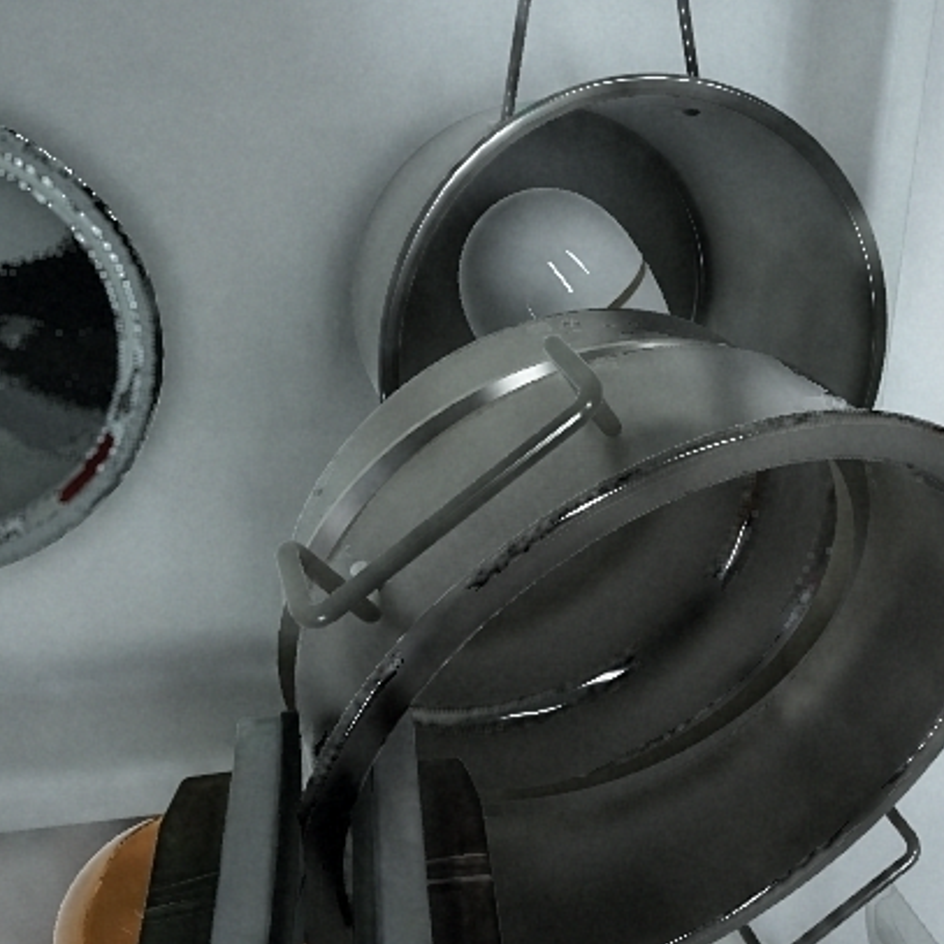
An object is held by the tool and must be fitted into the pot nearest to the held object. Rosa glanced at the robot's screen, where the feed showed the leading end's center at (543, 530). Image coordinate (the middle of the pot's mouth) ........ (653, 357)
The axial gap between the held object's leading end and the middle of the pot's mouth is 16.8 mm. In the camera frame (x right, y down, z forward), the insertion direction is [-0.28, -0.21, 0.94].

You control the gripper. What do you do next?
Tilt the object's tail end 8 degrees left and 18 degrees up in the image, pivoting on its leading end. Move the object 25 mm right and 23 mm up in the image. Then slide it straight in.
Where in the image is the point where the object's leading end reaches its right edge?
(755, 485)
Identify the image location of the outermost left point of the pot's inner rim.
(397, 375)
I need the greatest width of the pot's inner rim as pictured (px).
510 px
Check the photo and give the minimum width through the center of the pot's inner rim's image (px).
460 px
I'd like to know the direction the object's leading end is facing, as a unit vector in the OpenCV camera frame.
[-0.39, -0.49, 0.78]
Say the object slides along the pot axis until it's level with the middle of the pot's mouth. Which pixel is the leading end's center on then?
(514, 493)
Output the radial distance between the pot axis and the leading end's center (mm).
34 mm
